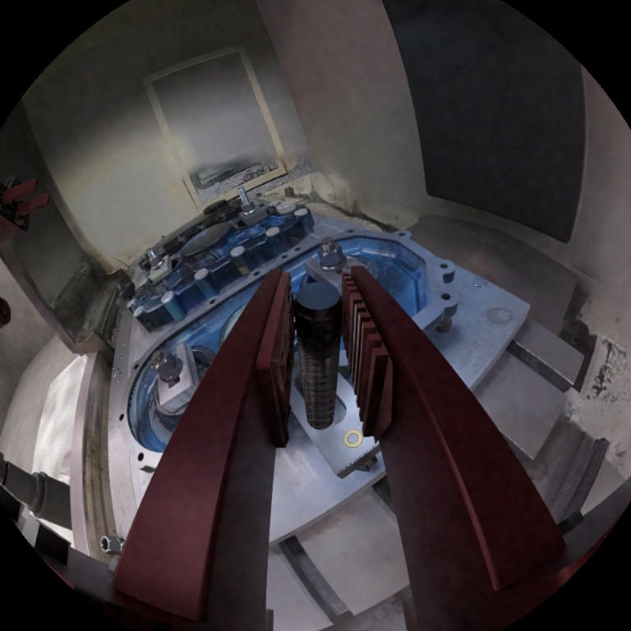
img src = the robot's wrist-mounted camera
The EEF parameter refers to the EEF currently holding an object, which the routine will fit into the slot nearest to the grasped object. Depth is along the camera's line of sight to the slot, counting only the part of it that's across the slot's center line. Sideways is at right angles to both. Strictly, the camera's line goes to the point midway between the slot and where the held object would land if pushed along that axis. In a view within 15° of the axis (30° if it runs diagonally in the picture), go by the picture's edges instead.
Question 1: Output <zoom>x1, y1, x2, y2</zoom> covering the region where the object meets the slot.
<zoom>200, 320, 420, 540</zoom>
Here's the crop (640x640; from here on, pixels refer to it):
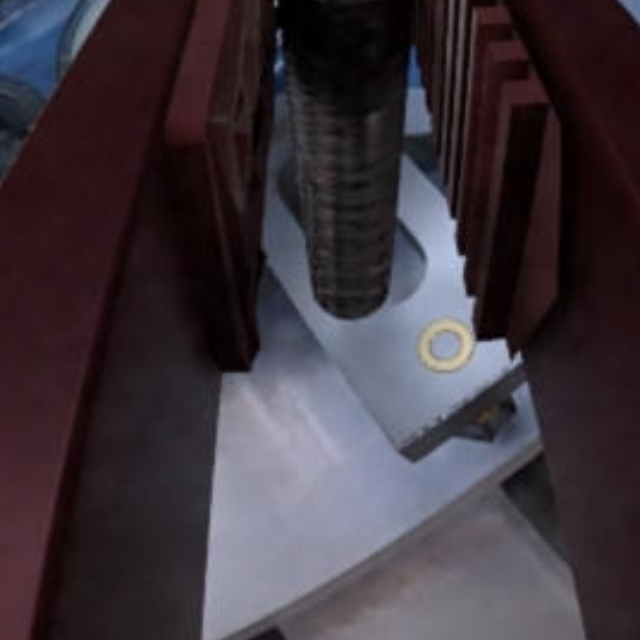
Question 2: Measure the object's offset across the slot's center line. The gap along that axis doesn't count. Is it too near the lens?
Yes
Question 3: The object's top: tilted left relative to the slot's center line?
no
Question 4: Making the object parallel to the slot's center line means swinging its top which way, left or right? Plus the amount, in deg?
13.1° left
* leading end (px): (350, 284)
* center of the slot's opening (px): (346, 220)
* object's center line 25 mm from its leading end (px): (349, 223)
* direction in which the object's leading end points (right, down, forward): [0.02, 0.73, 0.69]
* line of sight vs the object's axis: 23.3°
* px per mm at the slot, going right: 4.5
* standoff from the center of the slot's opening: 15 mm
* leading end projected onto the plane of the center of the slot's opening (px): (369, 310)
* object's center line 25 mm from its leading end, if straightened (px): (310, 226)
